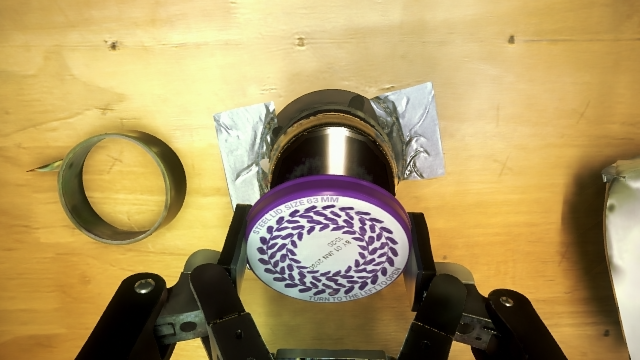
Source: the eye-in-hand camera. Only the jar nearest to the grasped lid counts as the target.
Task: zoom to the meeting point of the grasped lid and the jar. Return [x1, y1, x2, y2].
[110, 0, 470, 360]
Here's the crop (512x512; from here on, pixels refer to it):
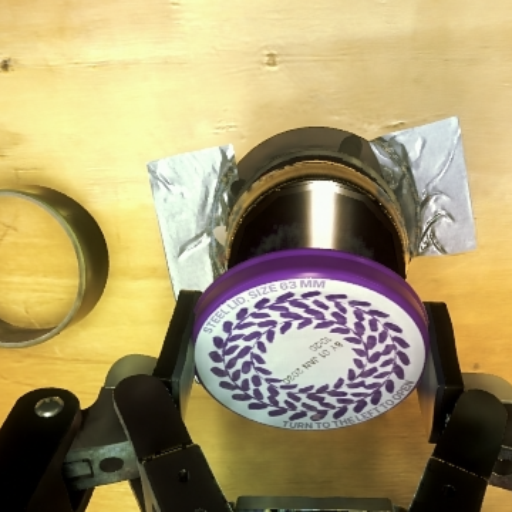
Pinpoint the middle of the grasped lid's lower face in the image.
x=309, y=336
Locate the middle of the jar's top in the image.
x=316, y=271
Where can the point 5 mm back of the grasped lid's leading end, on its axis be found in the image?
x=309, y=350
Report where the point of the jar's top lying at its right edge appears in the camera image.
x=406, y=271
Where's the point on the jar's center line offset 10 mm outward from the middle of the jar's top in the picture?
x=317, y=276
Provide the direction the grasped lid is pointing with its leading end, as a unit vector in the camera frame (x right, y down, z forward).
[0.01, -0.65, 0.76]
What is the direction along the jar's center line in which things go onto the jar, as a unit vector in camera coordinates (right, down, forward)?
[0.02, -0.15, 0.99]
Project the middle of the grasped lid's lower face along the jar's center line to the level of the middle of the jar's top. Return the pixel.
x=310, y=306
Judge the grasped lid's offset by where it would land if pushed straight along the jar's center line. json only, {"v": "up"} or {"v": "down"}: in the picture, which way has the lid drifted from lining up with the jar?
{"v": "down"}
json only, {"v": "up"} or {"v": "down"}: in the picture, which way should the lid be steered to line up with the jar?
{"v": "up"}
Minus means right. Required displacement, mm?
-2 mm
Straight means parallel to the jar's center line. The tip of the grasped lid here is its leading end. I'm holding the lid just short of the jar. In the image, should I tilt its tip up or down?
Down
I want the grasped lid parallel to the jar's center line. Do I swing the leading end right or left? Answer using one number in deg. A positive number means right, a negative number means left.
1
